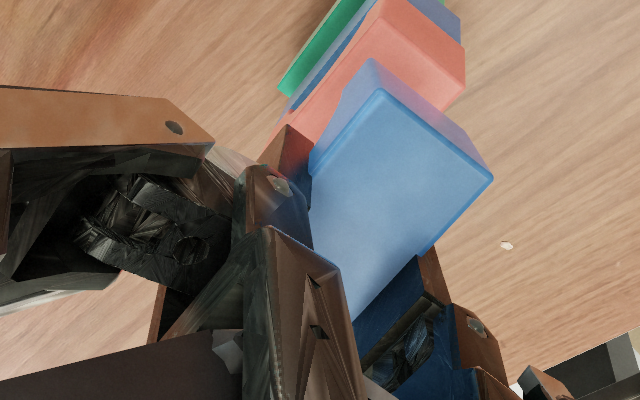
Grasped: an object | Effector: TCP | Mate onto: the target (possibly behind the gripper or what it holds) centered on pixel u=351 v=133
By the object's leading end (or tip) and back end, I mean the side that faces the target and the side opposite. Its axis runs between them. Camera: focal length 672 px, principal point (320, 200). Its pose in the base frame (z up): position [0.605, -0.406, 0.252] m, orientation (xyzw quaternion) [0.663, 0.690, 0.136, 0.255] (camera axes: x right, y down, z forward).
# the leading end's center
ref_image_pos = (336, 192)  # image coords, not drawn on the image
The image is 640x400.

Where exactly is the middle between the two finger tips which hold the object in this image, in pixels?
(332, 207)
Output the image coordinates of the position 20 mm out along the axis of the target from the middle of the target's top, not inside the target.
(340, 169)
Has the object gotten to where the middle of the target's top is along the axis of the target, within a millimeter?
No
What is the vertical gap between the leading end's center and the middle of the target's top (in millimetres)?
29.9 mm
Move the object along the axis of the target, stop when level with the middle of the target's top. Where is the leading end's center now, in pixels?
(352, 135)
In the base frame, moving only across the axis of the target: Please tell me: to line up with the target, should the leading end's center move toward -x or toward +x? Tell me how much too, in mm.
-x, 0.6 mm
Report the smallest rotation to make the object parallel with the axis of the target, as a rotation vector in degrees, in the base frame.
[9, 9, 0]
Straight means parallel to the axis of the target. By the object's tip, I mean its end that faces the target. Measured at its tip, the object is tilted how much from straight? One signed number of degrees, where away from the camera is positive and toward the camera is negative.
+11°
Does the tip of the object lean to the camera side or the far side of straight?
It leans to the far side, by 11°.
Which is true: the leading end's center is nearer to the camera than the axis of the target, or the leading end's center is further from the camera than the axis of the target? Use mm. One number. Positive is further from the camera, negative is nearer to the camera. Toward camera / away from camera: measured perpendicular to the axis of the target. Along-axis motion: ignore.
0.4
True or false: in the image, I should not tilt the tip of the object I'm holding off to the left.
True
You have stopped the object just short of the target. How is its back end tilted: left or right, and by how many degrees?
Right, 6°
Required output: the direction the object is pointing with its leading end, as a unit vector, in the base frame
[0.16, -0.16, -0.97]
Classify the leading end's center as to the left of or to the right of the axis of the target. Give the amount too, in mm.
Right, 0.5 mm
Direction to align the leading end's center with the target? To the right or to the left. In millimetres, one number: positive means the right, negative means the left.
-0.5
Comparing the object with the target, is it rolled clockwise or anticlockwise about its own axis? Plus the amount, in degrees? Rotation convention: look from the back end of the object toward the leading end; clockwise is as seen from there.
0 degrees
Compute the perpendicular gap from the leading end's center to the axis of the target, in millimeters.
0.7 mm
